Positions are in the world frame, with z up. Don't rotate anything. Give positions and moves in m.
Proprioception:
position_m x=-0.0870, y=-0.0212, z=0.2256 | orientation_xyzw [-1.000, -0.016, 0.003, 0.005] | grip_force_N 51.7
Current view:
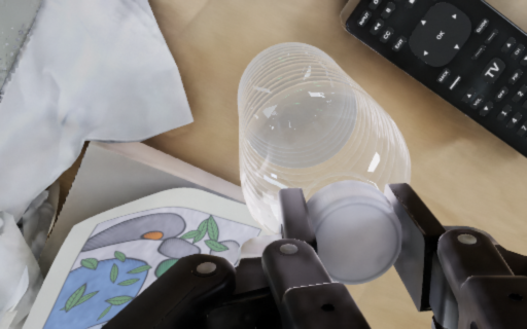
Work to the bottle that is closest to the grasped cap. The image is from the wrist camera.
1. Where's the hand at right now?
x=-0.0870, y=-0.0212, z=0.2256
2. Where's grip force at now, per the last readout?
51.7 N
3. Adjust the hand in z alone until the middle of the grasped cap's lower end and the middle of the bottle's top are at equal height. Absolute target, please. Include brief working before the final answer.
Now at x=-0.0870, y=-0.0212, z=0.2256
Move by x=0.0000, y=0.0000, z=-0.0078
x: -0.0870 + 0.0000 = -0.0870
y: -0.0212 + 0.0000 = -0.0212
z: 0.2256 - 0.0078 = 0.2178
So: x=-0.0870, y=-0.0212, z=0.2178
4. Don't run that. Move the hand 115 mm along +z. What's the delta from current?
x=0.0000, y=0.0000, z=0.1150
